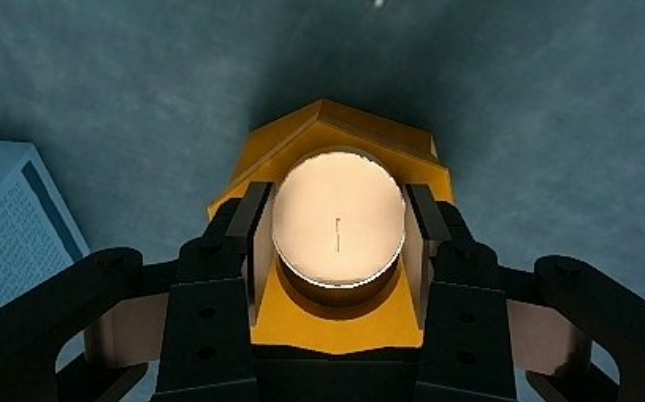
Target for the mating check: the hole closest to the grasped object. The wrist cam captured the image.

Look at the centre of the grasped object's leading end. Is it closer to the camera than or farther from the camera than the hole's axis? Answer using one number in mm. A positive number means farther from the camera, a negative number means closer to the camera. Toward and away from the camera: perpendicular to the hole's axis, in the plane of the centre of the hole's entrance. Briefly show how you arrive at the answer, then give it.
Leading end at (338, 206), hole at (338, 257)
Gap along the axis ≈ 4.6 mm
Pushed straight in, it lands at (338, 203)
Its miss has a component of 54.4 px closer to the camera
Scale that way ≈ 3.14 px/mm
Offset = 54.4 / 3.14 = 17.3 mm
Answer: -17.3
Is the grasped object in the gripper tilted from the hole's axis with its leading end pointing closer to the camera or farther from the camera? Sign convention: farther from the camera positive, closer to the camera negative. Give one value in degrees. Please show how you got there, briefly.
If it were straight, the grasped object would be seen about 15° from end-on
It's seen about 14° from end-on
Its rear end leans 15 - 14 = 1° closer to the camera, so its leading end points farther from the camera
Answer: 1
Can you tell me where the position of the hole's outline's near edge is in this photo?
(338, 193)
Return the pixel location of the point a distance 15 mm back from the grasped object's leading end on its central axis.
(338, 220)
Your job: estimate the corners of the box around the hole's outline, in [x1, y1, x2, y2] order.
[274, 193, 403, 320]
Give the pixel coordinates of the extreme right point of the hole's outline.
(403, 257)
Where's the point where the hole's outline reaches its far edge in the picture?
(338, 320)
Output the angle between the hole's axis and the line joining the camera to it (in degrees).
20°
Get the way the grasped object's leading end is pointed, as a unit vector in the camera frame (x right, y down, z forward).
[0.01, -0.02, 1.00]
